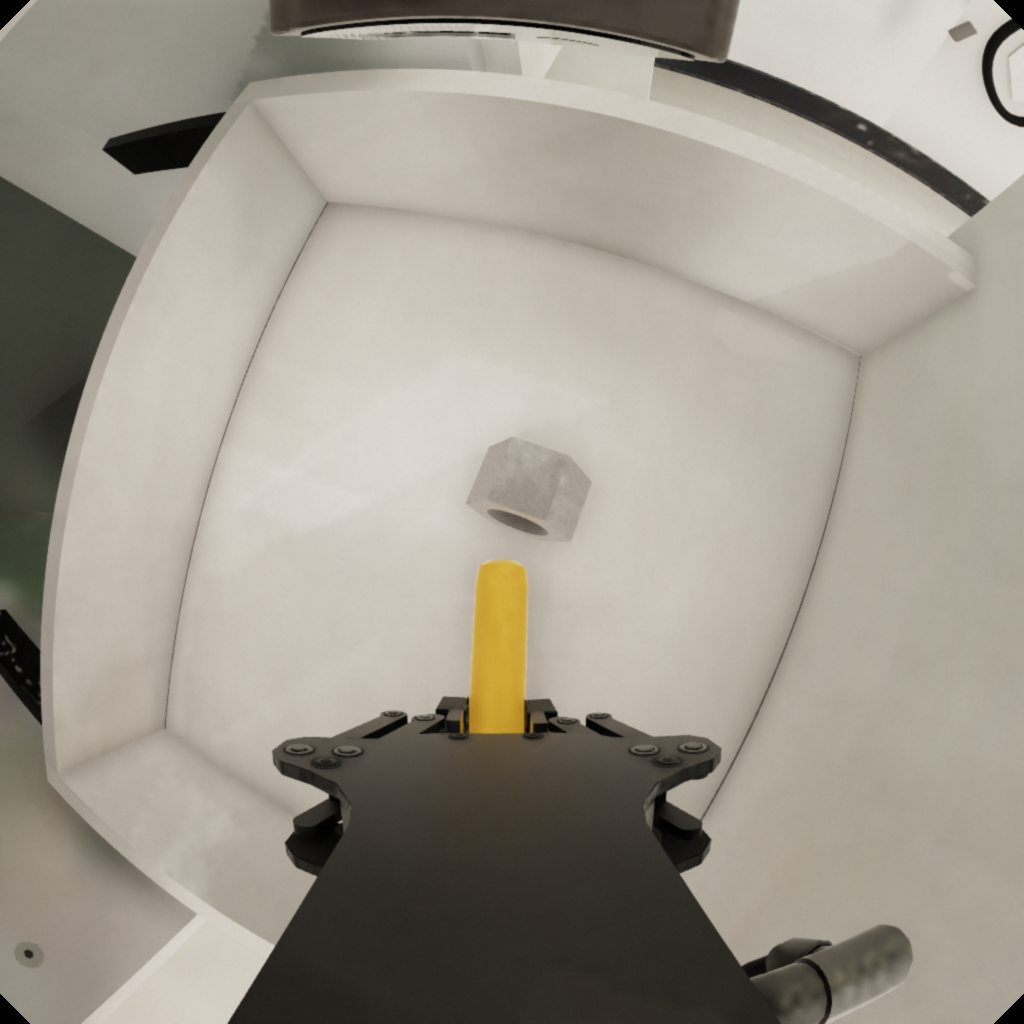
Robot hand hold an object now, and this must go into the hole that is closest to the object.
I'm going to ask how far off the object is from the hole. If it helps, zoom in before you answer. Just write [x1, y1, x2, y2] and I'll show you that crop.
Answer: [310, 470, 580, 740]
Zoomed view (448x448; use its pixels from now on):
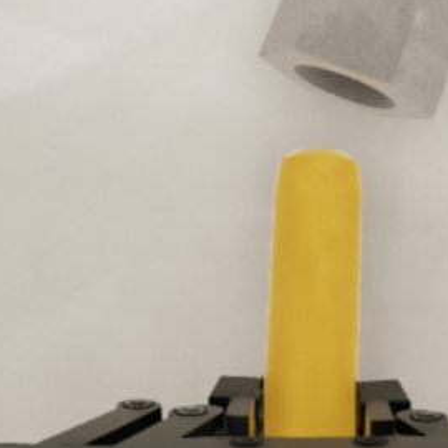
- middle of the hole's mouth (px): (344, 87)
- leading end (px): (319, 151)
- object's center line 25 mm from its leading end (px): (315, 273)
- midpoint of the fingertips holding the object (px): (309, 411)
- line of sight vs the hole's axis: 78 degrees
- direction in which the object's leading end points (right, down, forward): [0.03, -0.97, 0.24]
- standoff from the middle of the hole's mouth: 14.2 mm
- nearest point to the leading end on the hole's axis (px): (319, 151)
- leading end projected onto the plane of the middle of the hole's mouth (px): (343, 88)
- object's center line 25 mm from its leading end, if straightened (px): (275, 265)
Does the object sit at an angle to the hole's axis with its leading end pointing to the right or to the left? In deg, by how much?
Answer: 19 degrees left
